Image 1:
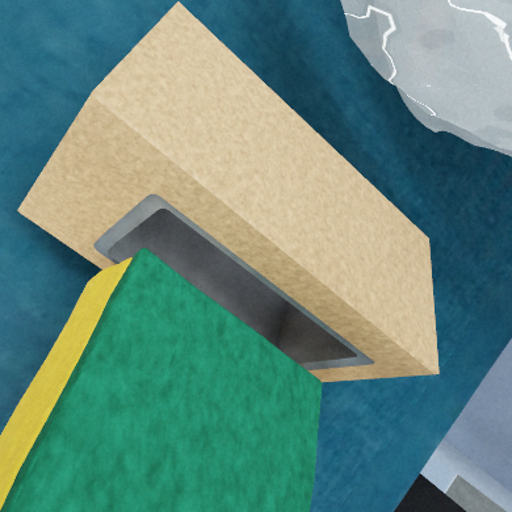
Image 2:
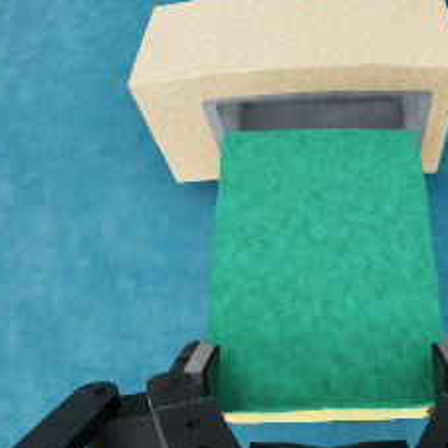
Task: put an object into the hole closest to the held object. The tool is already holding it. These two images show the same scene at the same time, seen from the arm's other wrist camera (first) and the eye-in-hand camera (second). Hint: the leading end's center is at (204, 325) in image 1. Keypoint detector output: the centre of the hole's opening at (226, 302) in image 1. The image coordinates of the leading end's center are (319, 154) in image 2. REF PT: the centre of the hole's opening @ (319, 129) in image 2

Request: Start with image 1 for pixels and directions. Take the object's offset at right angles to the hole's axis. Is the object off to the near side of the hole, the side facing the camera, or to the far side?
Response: far
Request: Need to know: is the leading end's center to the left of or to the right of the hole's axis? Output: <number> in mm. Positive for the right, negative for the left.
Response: -3.9
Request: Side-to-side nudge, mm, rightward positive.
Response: 3.9 mm
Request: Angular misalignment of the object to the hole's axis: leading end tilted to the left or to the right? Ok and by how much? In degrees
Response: 1 deg left
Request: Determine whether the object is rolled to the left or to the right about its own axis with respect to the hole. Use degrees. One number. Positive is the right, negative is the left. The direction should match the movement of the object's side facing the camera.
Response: 3
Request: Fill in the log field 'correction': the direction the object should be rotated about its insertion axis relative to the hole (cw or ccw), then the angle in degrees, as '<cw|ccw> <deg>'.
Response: ccw 3
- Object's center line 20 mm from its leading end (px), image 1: (182, 391)
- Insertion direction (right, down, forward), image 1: [0.34, -0.69, 0.64]
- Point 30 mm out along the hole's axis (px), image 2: (319, 193)
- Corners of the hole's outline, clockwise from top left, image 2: (214, 102), (420, 95), (409, 157), (233, 162)
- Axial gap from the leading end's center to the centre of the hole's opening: 6.5 mm
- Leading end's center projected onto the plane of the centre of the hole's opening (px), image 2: (319, 141)
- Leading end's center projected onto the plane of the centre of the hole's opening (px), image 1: (211, 306)
